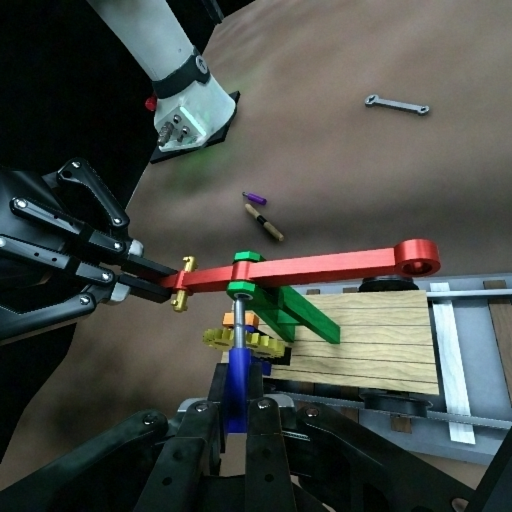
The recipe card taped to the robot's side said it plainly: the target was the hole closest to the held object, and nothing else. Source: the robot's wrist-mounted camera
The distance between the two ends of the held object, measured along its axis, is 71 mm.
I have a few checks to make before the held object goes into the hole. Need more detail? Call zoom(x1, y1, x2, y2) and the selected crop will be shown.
zoom(180, 280, 280, 380)
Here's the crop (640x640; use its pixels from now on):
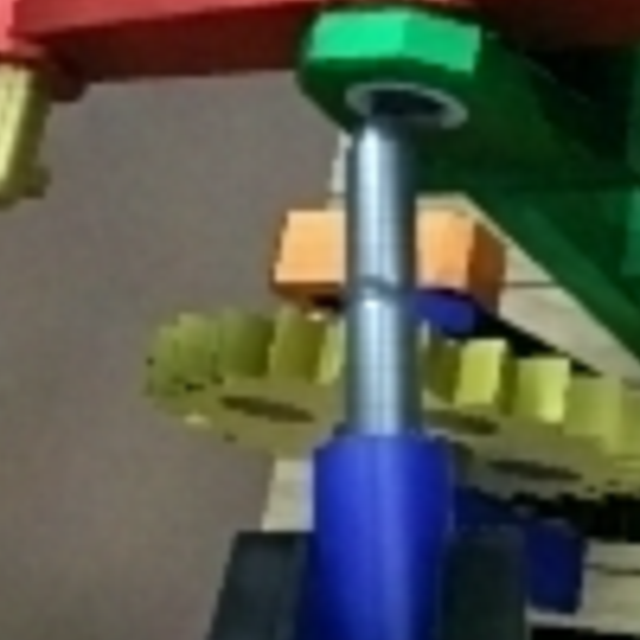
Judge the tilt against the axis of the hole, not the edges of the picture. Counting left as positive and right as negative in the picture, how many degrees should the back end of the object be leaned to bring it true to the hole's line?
10°
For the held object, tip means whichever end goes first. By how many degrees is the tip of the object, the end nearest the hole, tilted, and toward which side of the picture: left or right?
10° to the left
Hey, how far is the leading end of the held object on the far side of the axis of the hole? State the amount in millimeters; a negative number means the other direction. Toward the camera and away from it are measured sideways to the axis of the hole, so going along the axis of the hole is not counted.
1.9
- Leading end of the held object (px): (380, 121)
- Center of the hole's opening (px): (405, 104)
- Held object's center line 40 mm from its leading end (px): (383, 553)
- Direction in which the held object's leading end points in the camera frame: [-0.04, -0.85, 0.53]
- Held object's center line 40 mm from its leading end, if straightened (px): (300, 553)
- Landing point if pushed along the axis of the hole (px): (383, 107)
